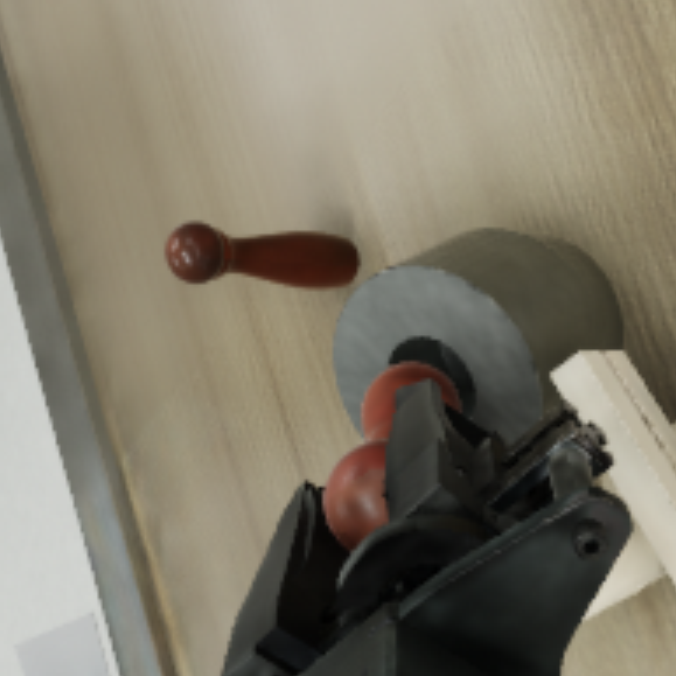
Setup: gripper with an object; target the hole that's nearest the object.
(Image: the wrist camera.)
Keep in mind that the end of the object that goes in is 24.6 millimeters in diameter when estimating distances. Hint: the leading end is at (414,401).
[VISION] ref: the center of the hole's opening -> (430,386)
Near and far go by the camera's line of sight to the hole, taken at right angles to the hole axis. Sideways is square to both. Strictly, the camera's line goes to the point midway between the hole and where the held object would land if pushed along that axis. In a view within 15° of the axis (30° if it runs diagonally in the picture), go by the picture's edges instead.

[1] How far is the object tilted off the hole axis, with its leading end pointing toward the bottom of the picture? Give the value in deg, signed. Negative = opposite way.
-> -17
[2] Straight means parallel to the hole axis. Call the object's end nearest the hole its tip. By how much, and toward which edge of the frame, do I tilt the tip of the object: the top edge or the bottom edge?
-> 17° toward the bottom edge
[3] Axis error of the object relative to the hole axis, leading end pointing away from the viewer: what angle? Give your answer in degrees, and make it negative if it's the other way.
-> 20
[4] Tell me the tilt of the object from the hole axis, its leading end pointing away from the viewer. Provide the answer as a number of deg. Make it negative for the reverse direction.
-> 20
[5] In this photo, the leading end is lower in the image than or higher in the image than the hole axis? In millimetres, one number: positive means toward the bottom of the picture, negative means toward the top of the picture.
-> 0.9
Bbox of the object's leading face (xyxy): [369, 360, 459, 440]
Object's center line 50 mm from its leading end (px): (388,508)
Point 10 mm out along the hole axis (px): (408,401)
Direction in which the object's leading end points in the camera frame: [0.12, -0.46, 0.88]
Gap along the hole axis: 6.9 mm
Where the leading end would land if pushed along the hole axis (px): (429,391)
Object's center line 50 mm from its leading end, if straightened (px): (287,489)
